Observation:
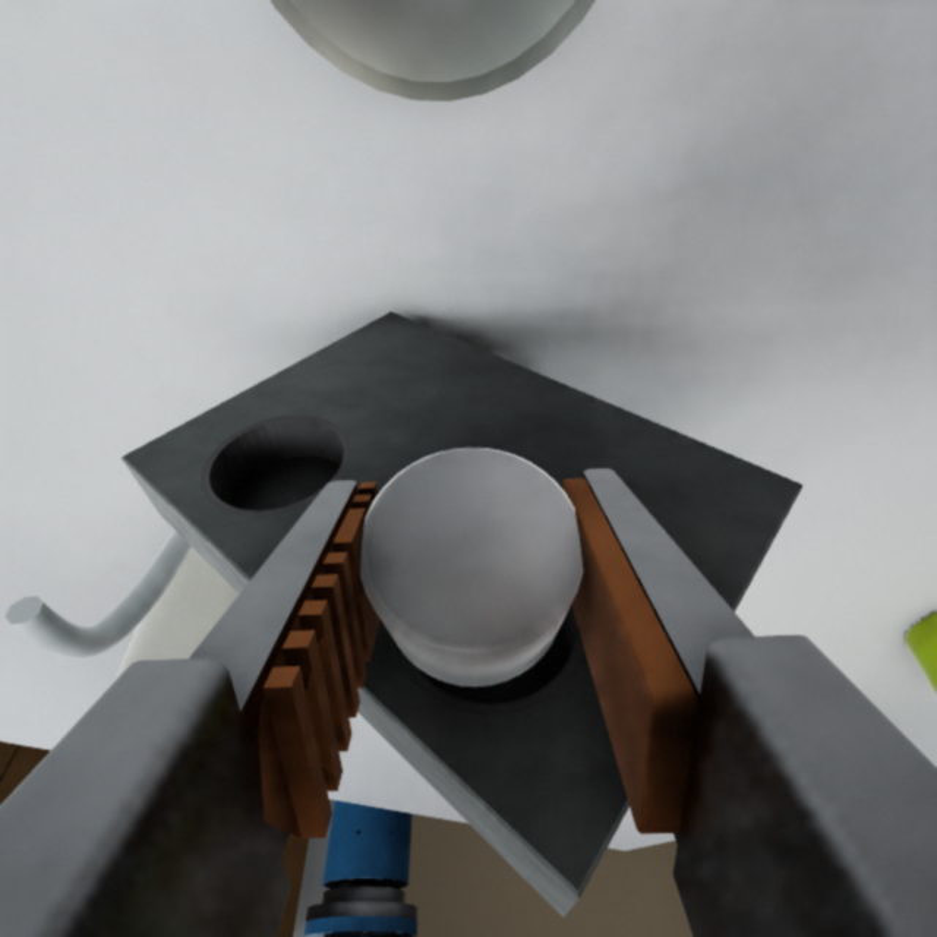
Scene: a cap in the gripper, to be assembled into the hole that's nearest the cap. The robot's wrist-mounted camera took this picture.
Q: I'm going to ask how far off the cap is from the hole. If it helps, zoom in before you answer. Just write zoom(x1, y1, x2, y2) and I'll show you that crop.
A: zoom(280, 420, 650, 790)
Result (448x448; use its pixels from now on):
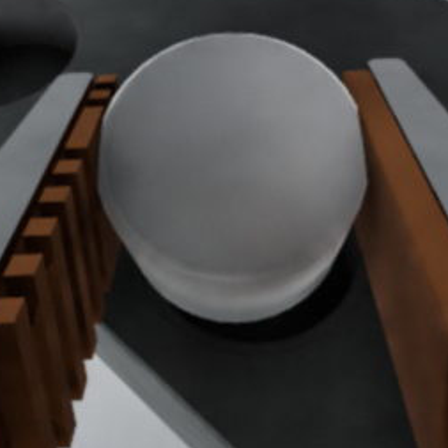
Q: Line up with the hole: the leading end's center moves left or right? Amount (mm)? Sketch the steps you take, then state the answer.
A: Leading end at (235, 205), hole at (253, 235)
Gap along the axis ≈ 8.1 mm
Pushed straight in, it lands at (236, 240)
Its miss has a component of 16.5 px left
Scale that way ≈ 7.81 px/mm
Offset = 16.5 / 7.81 = 2.1 mm
Answer: 2.1 mm right
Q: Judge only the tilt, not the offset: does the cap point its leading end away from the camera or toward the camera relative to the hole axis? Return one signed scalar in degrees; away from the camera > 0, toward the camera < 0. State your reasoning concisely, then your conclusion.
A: If it were straight, the cap would be seen about 32° from end-on
It's seen about 18° from end-on
Its back end leans 32 - 18 = 14° toward the camera, so its leading end points away from the camera
Answer: +14
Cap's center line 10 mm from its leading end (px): (233, 175)
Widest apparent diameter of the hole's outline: 212 px
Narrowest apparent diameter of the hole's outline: 191 px
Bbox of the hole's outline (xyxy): [148, 151, 359, 342]
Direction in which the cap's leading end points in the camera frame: [0.03, 0.52, 0.86]
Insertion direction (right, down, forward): [0.03, 0.71, 0.70]
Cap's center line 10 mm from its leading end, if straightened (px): (232, 154)
